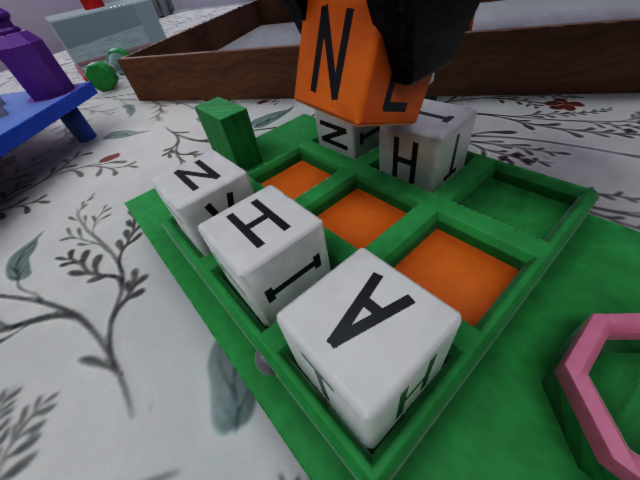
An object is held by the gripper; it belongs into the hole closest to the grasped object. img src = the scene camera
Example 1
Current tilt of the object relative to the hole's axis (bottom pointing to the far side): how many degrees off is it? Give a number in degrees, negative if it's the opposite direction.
-13
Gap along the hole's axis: 26.3 mm
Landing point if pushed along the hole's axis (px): [359, 205]
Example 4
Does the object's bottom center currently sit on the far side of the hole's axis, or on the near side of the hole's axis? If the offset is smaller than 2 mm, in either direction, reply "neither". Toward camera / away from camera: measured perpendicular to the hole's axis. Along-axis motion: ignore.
neither
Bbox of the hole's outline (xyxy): [301, 173, 419, 250]
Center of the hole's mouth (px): [358, 206]
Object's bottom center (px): [354, 113]
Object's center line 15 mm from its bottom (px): [372, 30]
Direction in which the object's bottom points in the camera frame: [-0.17, 0.81, 0.56]
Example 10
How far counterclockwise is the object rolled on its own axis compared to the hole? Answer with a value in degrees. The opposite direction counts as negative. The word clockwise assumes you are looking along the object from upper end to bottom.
-2
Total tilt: 21°
